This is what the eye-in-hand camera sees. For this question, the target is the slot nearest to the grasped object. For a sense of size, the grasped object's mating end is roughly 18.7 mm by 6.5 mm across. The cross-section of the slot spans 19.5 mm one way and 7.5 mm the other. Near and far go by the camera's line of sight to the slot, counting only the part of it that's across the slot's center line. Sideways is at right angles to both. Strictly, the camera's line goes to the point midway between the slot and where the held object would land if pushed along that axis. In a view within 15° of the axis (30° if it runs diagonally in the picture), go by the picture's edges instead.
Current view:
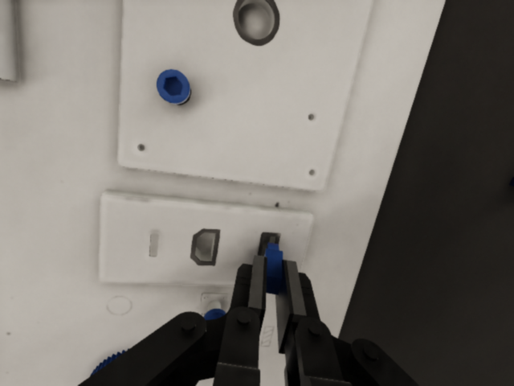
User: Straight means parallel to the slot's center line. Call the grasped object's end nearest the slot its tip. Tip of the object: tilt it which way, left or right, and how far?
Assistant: 12° to the left
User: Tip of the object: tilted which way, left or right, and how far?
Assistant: 12° to the right
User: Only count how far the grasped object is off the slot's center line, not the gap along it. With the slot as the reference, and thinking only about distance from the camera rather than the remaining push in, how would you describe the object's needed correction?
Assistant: Closer to the camera
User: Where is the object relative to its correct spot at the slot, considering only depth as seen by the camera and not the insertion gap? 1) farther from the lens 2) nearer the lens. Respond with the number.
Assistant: 1
